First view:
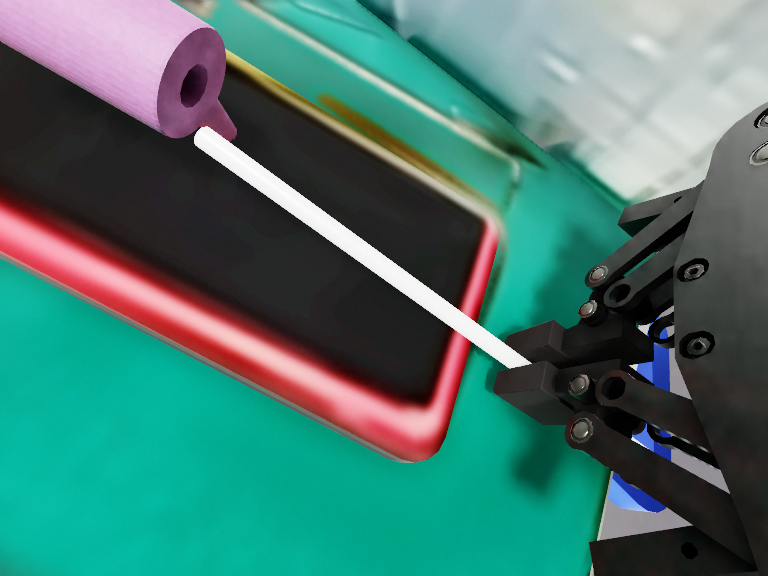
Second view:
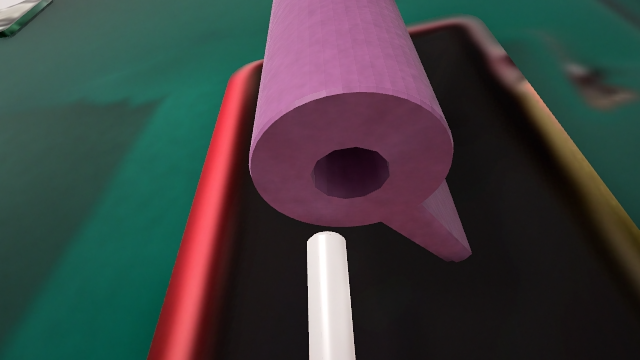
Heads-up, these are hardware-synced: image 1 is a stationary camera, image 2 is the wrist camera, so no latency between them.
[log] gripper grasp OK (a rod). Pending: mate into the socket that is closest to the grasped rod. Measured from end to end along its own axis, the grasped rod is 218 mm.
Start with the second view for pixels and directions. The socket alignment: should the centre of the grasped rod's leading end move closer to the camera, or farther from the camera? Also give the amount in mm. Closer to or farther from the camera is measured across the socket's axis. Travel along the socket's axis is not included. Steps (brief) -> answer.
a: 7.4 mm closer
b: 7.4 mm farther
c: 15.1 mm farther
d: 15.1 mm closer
The second view: leading end at [326, 236], socket at [350, 175]
The first view: leading end at [198, 134], socket at [194, 86]
Let g be the gap along the axis, d the offset away from the second view's camera, and s the offset to the right in the second view
s ≈ -3.4 mm
In the second view it looks 7.1 mm out along the axis: 0.77 g + 0.64 d + 0.04 s = 7.1
In the first view it looks 7.8 mm across the axis (down is positive): 0.75 d - 0.67 s = 7.8
Solving: g = 3.3 mm, d = 7.4 mm
Answer: a

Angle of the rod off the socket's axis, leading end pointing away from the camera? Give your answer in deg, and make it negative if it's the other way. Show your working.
If it were straight, the rod would be seen about 61° from end-on
It's seen about 70° from end-on
Its back end leans 70 - 61 = 9° farther from the camera, so its leading end points closer to the camera
Answer: -9
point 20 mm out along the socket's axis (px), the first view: [286, 141]
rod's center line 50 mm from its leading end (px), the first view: [389, 271]
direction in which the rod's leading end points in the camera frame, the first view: [-0.79, -0.56, -0.26]
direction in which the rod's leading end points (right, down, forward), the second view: [-0.04, -0.86, 0.50]
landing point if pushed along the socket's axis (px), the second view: [325, 214]
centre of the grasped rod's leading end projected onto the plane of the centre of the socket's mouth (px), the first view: [184, 125]

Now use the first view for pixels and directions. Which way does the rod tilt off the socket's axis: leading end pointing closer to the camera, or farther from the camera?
closer

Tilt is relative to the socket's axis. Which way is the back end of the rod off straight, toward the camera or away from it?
Away from the camera, by 7°.
